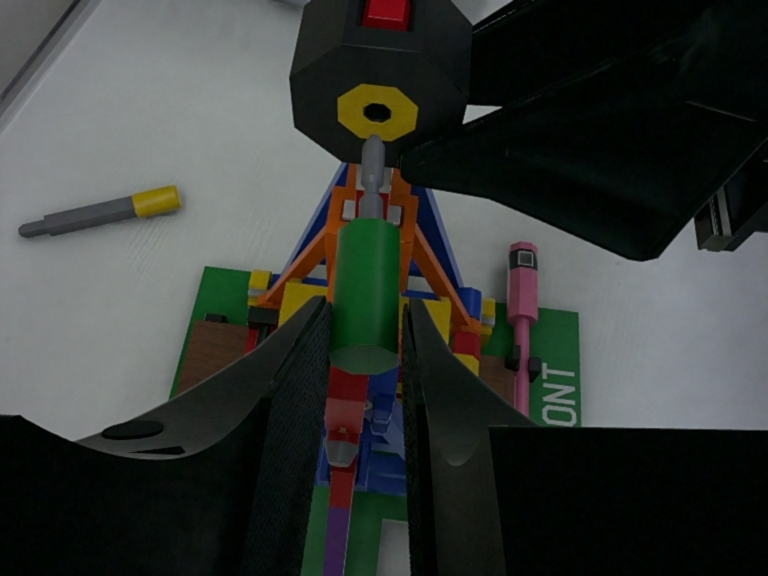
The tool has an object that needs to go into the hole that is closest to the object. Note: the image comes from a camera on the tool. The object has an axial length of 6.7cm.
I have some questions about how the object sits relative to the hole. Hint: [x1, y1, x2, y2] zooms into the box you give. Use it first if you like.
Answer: [320, 50, 500, 230]
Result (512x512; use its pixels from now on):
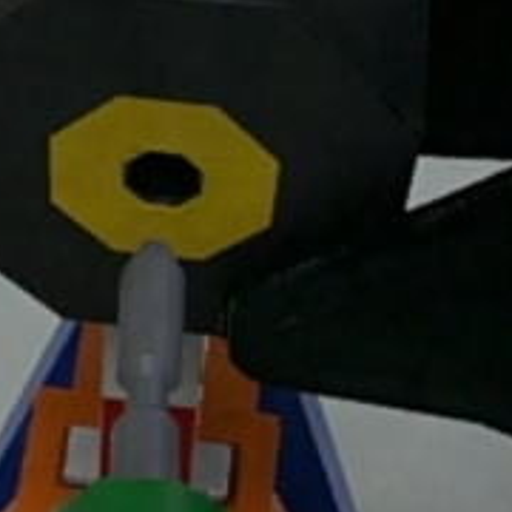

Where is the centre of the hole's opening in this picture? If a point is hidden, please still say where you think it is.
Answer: (162, 181)

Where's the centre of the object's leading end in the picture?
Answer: (154, 248)

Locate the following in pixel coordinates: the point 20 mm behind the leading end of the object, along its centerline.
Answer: (146, 410)

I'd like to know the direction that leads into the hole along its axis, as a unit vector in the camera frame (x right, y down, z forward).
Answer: [0.09, -0.89, 0.45]

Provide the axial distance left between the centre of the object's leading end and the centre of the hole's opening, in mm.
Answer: 9 mm

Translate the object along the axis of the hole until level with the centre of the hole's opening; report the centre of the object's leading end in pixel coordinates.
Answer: (163, 177)

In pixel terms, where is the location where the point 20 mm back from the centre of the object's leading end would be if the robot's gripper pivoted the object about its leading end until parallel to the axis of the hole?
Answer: (133, 422)

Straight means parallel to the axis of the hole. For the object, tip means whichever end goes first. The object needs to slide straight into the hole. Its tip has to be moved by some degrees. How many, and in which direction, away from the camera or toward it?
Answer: 6 degrees, toward the camera.

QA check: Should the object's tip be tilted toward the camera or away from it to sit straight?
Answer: The tip should be tilted 6° toward the camera.

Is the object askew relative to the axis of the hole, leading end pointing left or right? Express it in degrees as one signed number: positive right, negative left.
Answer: -3
